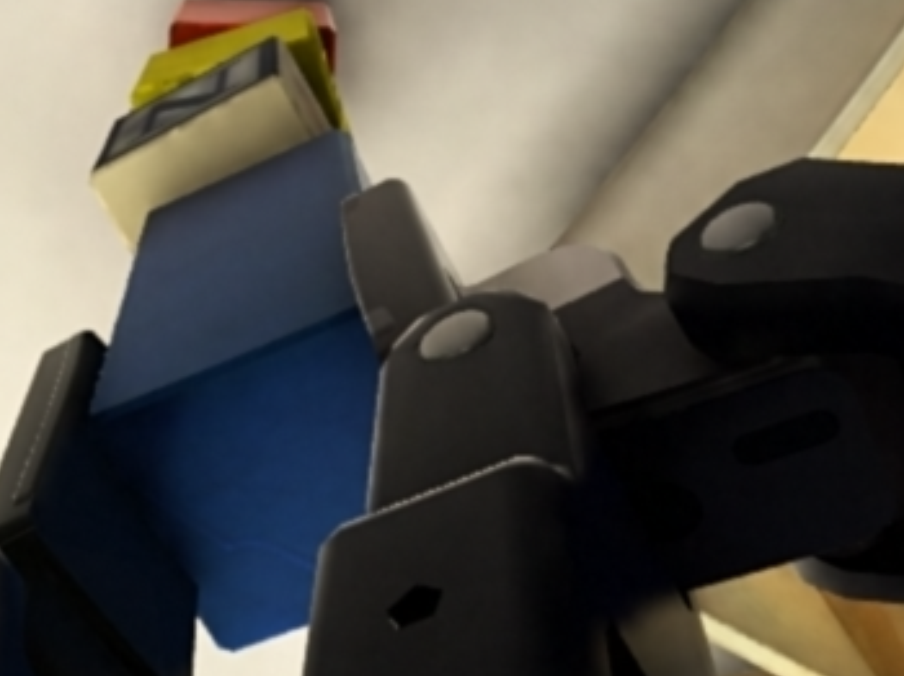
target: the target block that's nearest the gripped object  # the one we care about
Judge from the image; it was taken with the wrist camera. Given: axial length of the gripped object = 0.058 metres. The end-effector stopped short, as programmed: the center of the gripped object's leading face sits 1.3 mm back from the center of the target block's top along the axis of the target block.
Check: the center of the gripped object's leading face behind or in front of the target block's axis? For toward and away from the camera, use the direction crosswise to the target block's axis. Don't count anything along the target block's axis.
Behind

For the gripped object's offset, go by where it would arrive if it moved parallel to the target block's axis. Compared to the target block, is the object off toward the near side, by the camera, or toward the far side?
Toward the far side, 5.5 mm.

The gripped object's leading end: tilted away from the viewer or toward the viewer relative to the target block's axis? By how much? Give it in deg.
0 degrees

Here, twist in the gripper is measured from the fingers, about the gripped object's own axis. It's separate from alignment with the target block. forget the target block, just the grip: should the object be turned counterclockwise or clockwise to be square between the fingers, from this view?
counterclockwise

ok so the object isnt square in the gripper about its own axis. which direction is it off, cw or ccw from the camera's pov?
cw

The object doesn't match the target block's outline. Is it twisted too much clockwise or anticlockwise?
clockwise

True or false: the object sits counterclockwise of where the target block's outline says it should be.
False.
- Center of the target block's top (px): (235, 220)
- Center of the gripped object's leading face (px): (288, 263)
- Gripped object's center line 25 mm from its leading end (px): (290, 342)
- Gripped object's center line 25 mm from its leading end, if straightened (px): (291, 342)
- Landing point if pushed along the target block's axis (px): (287, 260)
